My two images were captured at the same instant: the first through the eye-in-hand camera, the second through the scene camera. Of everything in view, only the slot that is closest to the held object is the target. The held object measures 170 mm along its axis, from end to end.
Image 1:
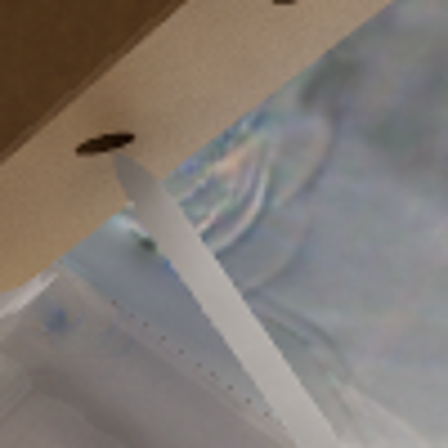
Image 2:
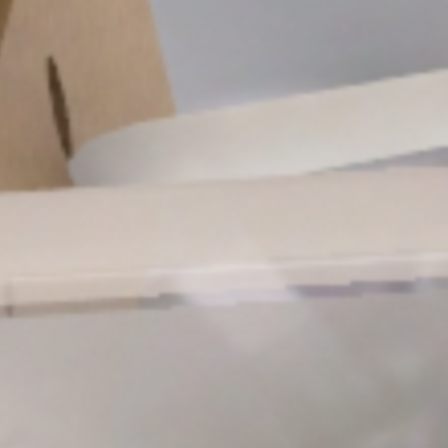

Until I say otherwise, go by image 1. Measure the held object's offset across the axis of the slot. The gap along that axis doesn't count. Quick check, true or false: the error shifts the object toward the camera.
False
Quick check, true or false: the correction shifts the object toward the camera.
True
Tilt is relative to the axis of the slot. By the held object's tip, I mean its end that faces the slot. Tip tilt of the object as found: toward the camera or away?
As found, the tip is tilted 7° away from the camera.
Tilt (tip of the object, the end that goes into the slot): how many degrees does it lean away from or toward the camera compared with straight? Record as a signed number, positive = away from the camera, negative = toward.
7°
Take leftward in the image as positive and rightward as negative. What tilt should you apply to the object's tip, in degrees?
-3°
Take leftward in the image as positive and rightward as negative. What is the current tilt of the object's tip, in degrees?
3°
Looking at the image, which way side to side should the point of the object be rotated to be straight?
Right
